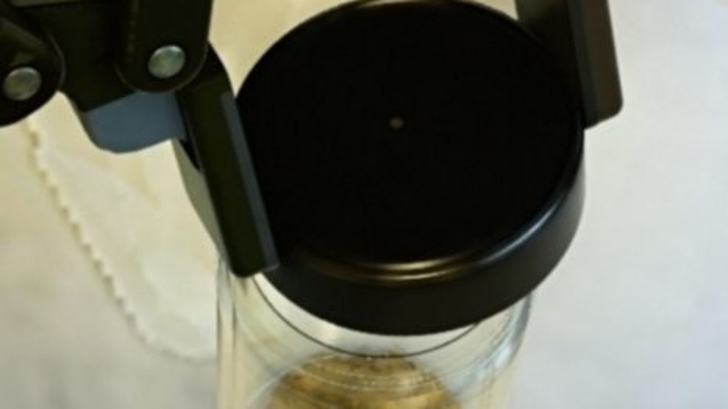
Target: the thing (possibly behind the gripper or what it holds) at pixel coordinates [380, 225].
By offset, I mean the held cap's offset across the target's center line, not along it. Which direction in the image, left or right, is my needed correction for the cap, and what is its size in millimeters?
Left, 3.9 mm

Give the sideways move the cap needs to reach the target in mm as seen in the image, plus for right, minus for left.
-3.9 mm

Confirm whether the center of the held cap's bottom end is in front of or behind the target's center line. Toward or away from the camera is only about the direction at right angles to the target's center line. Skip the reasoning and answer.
behind

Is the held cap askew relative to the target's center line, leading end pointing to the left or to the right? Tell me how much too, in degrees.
right, 6 degrees

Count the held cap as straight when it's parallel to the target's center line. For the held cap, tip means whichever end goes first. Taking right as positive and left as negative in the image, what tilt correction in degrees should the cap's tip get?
-6°

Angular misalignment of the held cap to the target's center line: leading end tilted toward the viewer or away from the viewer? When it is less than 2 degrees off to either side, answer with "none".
toward
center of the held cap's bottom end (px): (409,187)
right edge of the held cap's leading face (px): (586,188)
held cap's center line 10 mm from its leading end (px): (405,148)
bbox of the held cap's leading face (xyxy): [236, 47, 586, 337]
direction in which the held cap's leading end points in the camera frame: [0.07, 0.59, 0.81]
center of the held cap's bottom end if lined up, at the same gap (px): (381,210)
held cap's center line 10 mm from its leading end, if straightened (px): (412,155)
